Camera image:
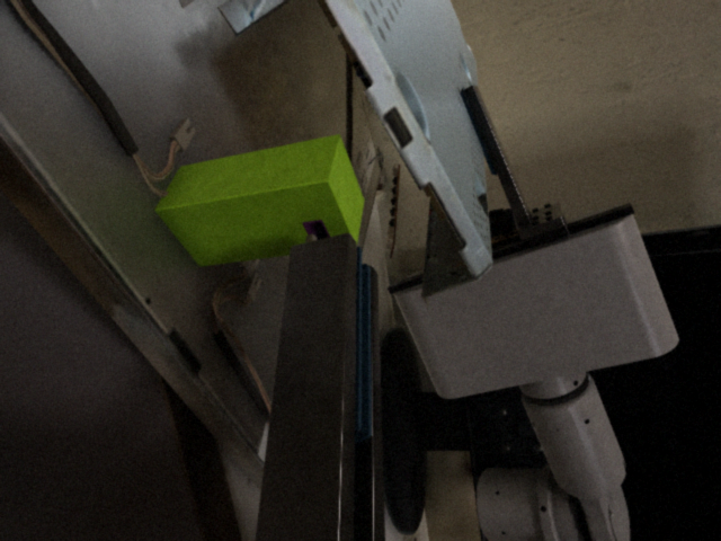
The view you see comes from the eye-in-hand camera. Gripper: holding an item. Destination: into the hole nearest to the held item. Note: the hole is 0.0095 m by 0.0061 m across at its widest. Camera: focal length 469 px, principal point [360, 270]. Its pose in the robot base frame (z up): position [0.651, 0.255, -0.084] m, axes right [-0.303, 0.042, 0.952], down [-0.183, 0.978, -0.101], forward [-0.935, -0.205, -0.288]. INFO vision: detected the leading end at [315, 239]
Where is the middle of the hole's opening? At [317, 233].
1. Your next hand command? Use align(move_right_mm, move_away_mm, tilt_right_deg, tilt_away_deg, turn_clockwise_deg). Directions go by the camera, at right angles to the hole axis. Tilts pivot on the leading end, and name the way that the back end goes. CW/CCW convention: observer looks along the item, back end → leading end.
align(0.2, 3.5, -4, -7, 16)

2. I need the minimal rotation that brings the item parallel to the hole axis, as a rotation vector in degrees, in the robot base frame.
[0, 0, -8]

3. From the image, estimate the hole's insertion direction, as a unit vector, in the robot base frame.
[-0.50, -0.86, 0.00]

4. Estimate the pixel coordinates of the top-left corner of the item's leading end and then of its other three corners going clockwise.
[305, 236], [313, 233], [324, 243], [317, 246]

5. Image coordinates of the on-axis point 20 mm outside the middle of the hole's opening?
[306, 277]

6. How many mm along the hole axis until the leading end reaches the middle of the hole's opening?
6.6 mm

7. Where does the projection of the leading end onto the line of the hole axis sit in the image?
[314, 246]

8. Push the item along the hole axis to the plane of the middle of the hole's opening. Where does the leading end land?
[318, 225]
